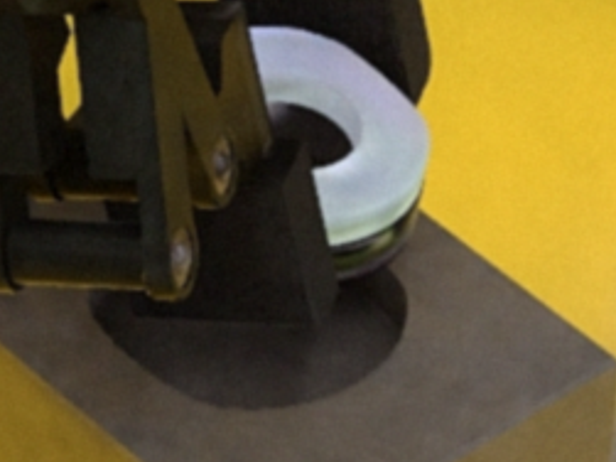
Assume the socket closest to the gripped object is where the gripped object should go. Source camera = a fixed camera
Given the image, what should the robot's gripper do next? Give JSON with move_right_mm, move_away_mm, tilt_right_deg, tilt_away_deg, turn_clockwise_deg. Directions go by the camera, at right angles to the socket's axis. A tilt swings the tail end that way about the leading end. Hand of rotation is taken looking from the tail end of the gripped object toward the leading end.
{"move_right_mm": -2.2, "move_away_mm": -11.4, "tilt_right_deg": -7, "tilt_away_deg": 2, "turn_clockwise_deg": 0}
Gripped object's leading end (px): (275,195)
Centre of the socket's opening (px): (248,299)
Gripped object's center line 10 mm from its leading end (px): (291,119)
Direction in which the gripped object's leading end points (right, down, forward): [-0.21, 0.71, 0.68]
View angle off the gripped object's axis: 48°
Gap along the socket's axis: 3.5 mm
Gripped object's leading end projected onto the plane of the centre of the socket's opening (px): (274,222)
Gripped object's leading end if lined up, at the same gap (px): (249,272)
